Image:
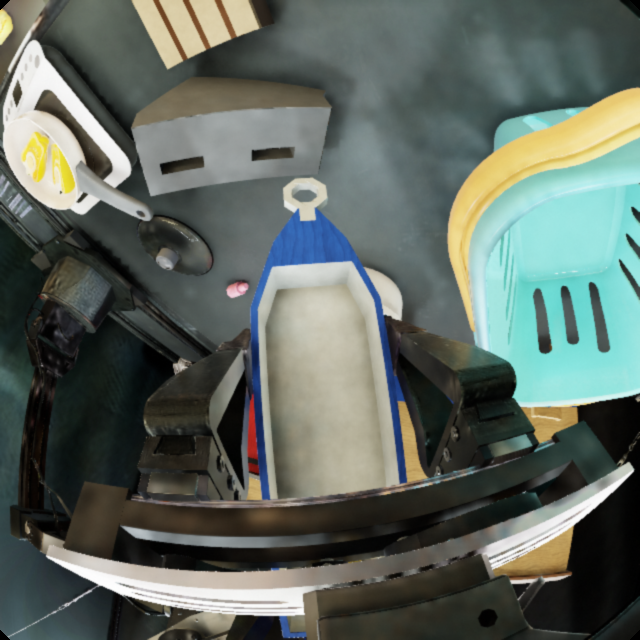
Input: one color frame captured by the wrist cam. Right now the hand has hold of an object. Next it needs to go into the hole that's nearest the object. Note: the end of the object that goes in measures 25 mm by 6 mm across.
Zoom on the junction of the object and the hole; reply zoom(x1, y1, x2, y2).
zoom(210, 120, 410, 320)
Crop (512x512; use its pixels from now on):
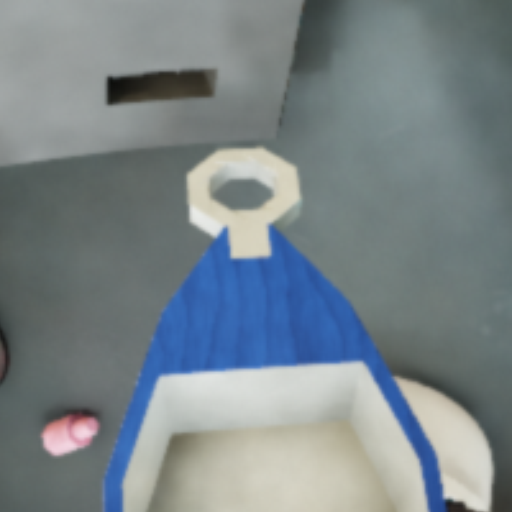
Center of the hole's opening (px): (161, 86)
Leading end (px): (240, 157)
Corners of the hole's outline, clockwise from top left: (106, 76), (217, 68), (214, 96), (106, 105)
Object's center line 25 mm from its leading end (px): (247, 234)
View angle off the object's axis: 44°
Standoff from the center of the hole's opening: 25.3 mm
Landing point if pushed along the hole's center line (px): (216, 99)
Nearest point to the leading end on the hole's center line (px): (180, 144)
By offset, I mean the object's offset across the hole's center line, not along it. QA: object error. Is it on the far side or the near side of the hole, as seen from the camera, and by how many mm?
Far side, 10.1 mm
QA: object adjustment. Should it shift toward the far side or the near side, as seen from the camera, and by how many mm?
Near side, 10.1 mm
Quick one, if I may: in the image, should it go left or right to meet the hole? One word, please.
left
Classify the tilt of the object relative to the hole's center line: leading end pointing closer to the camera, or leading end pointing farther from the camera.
Closer
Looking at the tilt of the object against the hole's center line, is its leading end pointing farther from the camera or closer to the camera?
Closer
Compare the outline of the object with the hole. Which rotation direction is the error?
Counterclockwise
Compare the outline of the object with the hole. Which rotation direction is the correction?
Clockwise
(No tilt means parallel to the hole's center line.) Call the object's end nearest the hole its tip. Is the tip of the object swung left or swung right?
It's swung right.
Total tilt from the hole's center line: 11°
